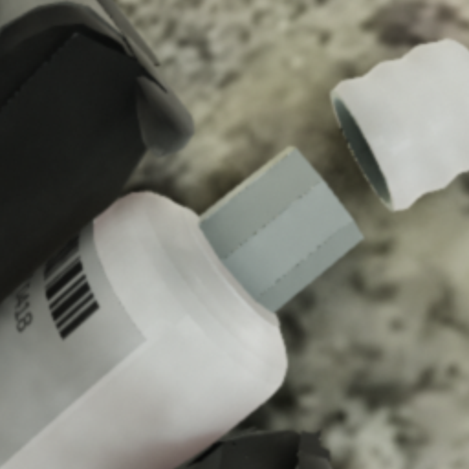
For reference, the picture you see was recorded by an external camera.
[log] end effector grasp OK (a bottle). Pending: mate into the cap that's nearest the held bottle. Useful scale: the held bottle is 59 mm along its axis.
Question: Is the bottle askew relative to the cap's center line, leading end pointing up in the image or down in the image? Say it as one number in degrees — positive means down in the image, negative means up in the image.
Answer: -10
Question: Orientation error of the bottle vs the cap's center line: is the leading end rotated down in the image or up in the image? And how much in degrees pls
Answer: 10° up
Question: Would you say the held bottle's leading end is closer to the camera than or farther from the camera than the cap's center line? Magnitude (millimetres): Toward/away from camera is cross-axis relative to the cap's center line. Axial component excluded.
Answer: 4.3 mm closer
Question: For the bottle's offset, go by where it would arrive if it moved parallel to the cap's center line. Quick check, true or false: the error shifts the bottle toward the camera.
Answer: True
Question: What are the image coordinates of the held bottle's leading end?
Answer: (325, 191)
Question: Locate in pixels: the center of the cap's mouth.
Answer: (361, 151)
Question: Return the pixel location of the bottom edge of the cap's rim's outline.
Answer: (389, 205)
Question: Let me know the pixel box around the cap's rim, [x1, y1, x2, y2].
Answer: [334, 96, 391, 204]
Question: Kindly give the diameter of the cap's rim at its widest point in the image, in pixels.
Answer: 121
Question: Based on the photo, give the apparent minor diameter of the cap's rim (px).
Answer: 18
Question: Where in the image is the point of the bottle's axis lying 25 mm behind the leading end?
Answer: (186, 304)
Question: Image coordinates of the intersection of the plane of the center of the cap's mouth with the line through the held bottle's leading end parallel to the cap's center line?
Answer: (374, 165)
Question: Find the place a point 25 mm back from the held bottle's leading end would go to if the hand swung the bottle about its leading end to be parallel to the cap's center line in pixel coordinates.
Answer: (168, 275)
